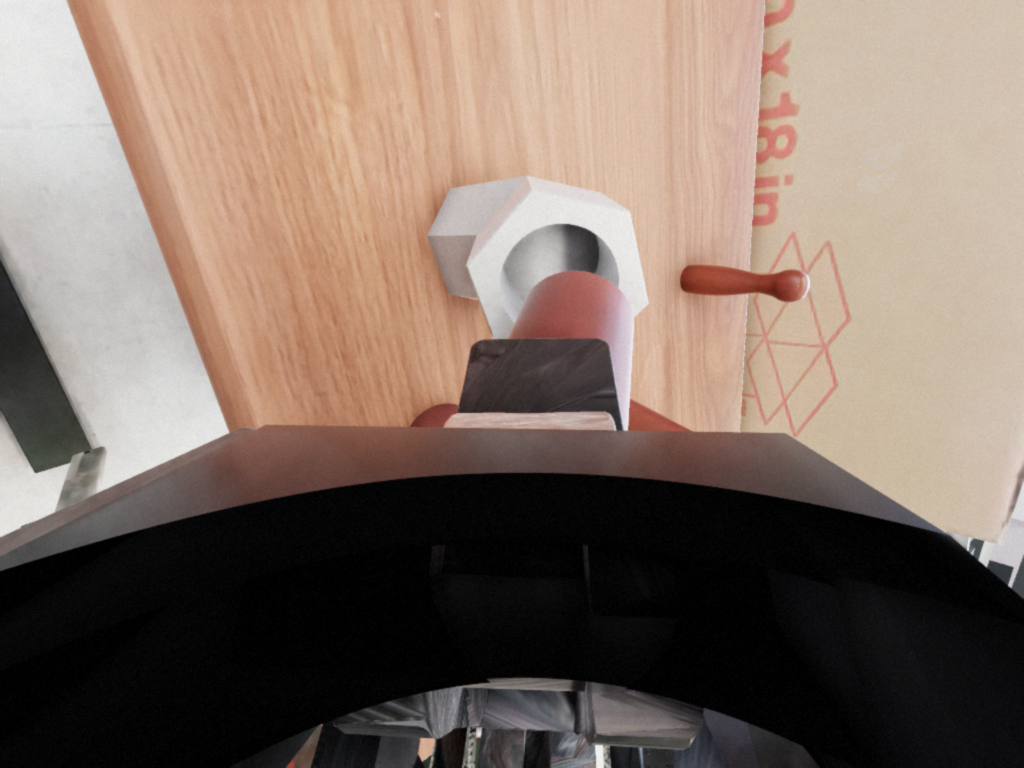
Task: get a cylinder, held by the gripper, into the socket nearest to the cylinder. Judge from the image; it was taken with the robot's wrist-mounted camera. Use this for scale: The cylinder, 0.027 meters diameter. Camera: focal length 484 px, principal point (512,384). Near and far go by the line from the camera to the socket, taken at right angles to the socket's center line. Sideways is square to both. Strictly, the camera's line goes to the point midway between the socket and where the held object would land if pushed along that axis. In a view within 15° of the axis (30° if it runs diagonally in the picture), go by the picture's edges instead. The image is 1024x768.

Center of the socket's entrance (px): (559,285)
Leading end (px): (576,322)
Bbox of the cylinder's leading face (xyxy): [521, 270, 633, 368]
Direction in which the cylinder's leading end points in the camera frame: [0.22, -0.60, 0.77]
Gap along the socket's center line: 2.0 cm
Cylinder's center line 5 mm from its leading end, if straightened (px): (578,329)
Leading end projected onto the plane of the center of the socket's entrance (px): (567,297)
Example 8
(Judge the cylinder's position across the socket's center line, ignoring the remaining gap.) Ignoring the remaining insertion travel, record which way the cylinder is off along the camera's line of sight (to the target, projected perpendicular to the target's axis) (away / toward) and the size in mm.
Away, 4 mm
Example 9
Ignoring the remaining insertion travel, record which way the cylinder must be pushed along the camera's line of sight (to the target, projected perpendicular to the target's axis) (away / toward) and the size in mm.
Toward, 4 mm
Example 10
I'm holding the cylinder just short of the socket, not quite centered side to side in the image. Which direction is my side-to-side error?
Rightward.
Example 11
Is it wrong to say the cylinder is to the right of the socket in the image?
No
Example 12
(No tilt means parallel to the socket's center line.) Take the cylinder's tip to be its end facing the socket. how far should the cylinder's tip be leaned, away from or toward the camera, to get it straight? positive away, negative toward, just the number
+6°
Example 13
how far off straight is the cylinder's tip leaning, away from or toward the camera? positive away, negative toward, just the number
-6°
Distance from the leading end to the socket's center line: 0.4 cm
